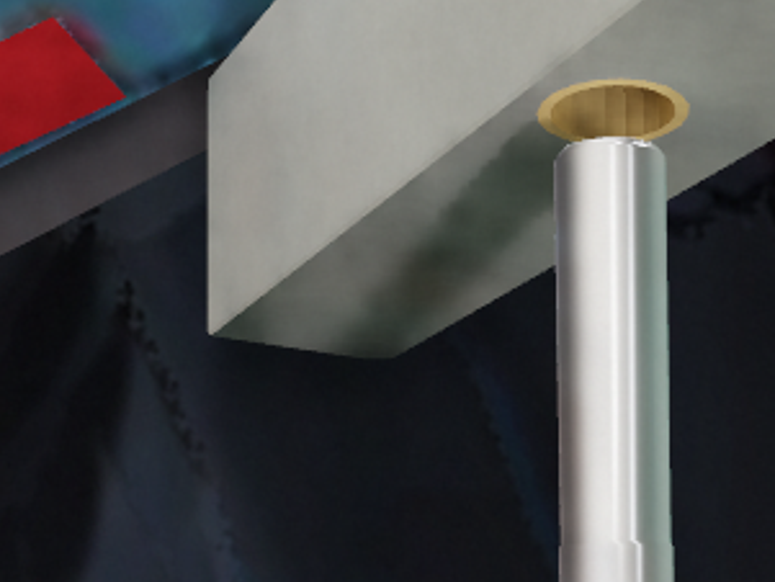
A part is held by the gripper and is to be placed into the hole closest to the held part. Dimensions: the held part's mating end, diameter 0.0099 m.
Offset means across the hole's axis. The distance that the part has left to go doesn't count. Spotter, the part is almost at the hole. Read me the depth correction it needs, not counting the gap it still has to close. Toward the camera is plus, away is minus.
-3.4 mm
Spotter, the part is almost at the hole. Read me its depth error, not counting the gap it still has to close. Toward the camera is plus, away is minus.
+3.4 mm
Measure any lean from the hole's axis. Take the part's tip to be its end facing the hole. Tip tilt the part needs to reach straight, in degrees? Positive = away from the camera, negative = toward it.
+7°
